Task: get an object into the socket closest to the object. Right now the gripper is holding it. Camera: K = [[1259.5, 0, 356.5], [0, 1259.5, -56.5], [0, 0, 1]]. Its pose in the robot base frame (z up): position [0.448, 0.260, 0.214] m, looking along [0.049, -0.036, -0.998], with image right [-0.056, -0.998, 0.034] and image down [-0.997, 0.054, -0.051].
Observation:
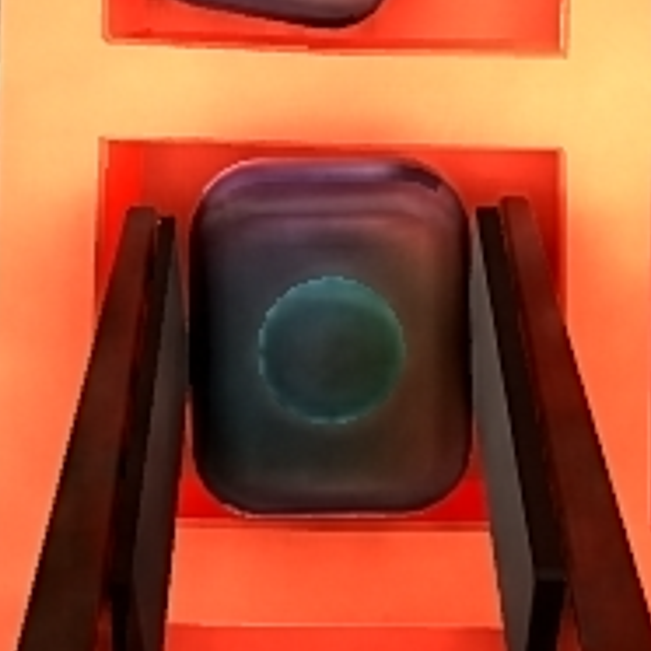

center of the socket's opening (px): (332, 333)
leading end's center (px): (331, 321)
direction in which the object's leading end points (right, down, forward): [-0.02, -0.02, 1.00]
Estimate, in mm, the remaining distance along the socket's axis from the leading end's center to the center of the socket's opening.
Can't tell exactly from nearly end-on: about 0 to 11 mm. A side view would settle it.
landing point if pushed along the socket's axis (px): (330, 317)
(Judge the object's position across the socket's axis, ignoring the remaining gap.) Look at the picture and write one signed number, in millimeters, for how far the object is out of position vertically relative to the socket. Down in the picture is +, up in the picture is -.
-2 mm
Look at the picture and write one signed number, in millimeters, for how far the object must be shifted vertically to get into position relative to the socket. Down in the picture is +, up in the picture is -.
+2 mm
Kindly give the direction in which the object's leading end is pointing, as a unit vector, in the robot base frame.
[0.07, -0.02, -1.00]
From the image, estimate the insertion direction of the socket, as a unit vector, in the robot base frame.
[0.00, 0.00, -1.00]
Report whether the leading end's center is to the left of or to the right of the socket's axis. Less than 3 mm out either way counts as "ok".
ok
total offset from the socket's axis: 2 mm
